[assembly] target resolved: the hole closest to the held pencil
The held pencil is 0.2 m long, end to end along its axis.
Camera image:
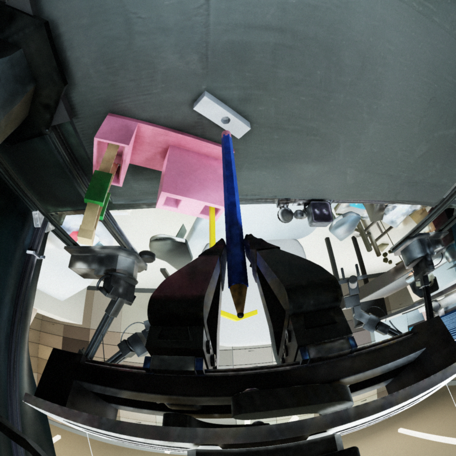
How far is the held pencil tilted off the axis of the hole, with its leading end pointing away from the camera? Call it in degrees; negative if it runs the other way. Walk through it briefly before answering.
Leading end at (226, 133)
50 mm back along its center line: (228, 156)
If it were straight, that would be at (228, 163)
The difference has a component of 6.4 px closer to the camera
At about 0.77 px/mm, that's 6.4 / 0.77 = 8.3 mm
Its tail end leans asin(8.3 / 50) = 10° that way, so its leading end points farther from the camera
Answer: 10
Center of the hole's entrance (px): (225, 120)
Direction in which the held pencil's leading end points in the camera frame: [-0.04, -0.76, 0.65]
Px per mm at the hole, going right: 0.8
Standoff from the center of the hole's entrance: 33.6 mm
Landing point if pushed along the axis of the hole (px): (225, 118)
